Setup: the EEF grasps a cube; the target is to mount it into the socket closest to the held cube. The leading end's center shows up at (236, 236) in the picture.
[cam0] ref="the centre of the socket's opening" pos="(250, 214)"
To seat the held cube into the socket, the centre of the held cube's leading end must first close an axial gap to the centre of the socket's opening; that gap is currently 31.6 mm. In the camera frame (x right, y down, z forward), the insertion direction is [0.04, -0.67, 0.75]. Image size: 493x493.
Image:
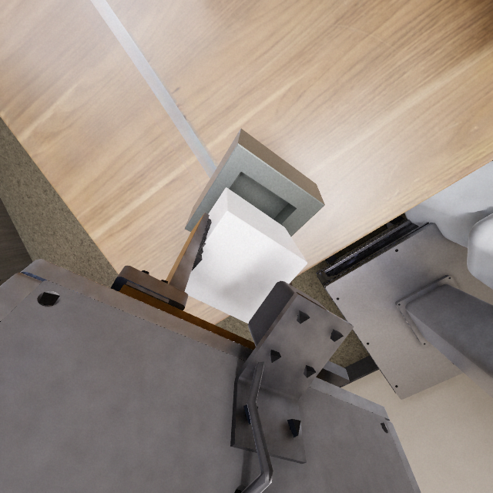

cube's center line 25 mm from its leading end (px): (237, 248)
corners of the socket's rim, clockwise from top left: (240, 171), (296, 208), (257, 248), (206, 221)
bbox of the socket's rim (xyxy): [206, 171, 296, 248]
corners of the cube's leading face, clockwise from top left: (226, 186), (285, 227), (244, 277), (187, 245)
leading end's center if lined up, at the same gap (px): (249, 234)
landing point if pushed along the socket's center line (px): (238, 217)

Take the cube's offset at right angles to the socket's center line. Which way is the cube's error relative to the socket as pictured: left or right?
Left

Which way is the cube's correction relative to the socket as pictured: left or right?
Right

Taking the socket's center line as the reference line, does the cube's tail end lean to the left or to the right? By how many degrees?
6° right

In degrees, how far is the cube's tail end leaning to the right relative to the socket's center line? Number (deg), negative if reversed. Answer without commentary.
6

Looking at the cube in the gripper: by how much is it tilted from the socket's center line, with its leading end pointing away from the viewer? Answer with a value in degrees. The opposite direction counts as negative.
16

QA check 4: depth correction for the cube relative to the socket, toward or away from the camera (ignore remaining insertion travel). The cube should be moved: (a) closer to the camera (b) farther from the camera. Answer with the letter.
a

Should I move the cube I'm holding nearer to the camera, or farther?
I should move it nearer.

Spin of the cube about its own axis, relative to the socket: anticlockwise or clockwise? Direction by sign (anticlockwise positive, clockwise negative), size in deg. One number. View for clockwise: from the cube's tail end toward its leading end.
-2

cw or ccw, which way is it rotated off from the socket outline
cw
